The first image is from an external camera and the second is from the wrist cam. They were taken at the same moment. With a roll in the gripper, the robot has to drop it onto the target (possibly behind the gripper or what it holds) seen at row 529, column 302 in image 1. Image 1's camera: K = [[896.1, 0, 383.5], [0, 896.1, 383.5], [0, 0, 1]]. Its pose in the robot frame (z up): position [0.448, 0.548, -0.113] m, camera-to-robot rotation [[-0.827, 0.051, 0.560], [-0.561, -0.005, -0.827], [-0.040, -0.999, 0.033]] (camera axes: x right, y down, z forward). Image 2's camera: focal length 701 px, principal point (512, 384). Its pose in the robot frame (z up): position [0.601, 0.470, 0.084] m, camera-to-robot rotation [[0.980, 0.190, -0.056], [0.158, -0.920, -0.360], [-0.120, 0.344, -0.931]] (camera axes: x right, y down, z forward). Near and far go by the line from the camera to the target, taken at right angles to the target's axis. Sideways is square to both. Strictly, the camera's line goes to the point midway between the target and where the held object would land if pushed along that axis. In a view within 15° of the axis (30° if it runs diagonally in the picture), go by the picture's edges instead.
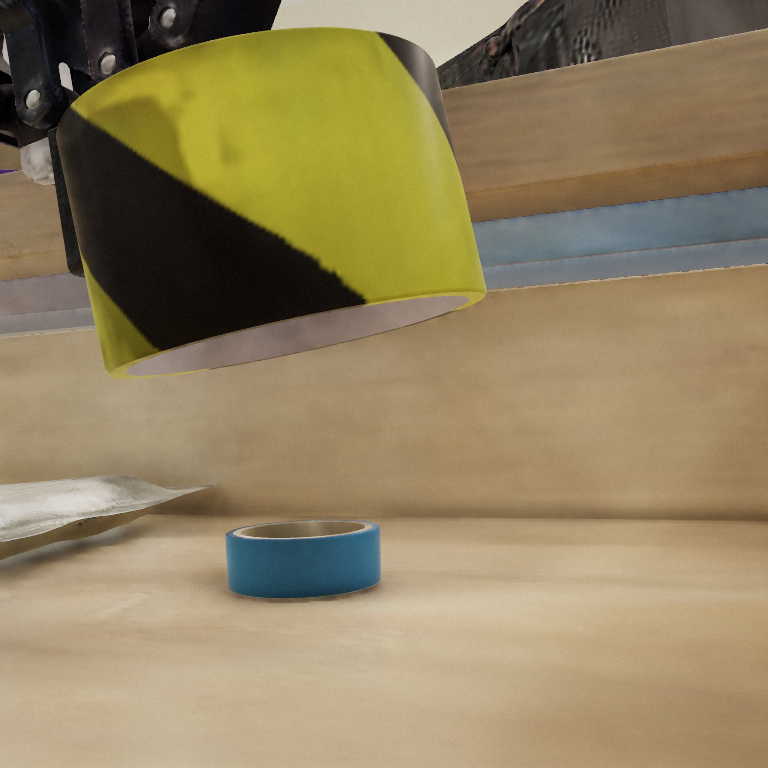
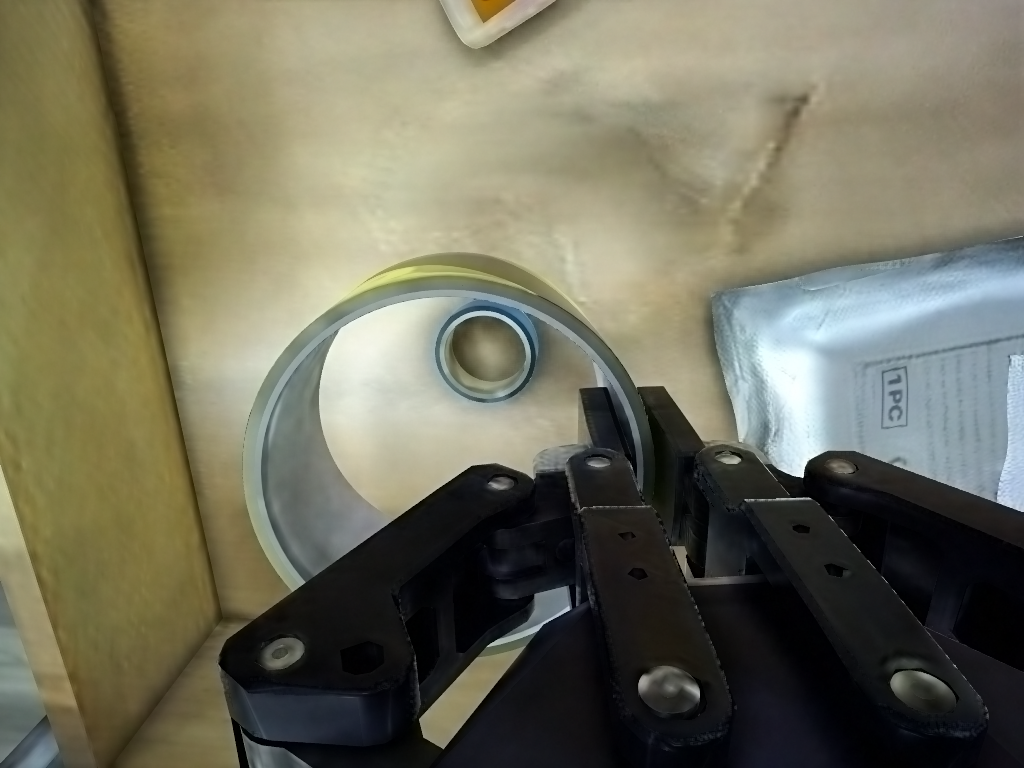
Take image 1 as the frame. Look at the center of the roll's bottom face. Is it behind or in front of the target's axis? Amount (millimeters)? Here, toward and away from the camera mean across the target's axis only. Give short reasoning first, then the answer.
Image 1: leading end at (300, 338), target at (302, 529)
Image 2: leading end at (460, 408), target at (484, 355)
Let g be the gap along the axis, d the offset away from image 1's camera, and s the offset to the right in image 1
s ≈ 1.1 mm
In image 1 it looks 42.8 mm out along the axis: 0.99 g + 0.12 d = 42.8
In image 2 it looks 0.5 mm across the axis (right is positive): 0.84 d - 0.55 s = 0.5
Solving: g = 43.1 mm, d = 1.3 mm
Answer: 1.3 mm behind

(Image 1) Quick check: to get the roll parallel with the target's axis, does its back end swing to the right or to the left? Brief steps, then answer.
Leading end at (300, 338)
50 mm back along its center line: (254, 124)
If it were straight, that would be at (292, 120)
The difference has a component of 39.0 px to the left
At about 4.4 px/mm, that's 39.0 / 4.4 = 8.9 mm
Its back end leans asin(8.9 / 50) = 10° that way, so its leading end points to the right
Answer: right

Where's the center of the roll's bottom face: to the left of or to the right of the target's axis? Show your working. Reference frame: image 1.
Leading end at (300, 338), target at (302, 529)
Gap along the axis ≈ 43.0 mm
Pushed straight on, it lands at (307, 528)
Its miss has a component of 5.0 px to the right
Scale that way ≈ 4.46 px/mm
Offset = 5.0 / 4.46 = 1.1 mm
Answer: right
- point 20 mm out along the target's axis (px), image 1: (299, 439)
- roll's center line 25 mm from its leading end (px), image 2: (456, 438)
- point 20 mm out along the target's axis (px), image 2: (474, 375)
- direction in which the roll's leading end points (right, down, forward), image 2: [-0.04, -0.26, 0.96]
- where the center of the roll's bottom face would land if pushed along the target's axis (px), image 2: (484, 360)
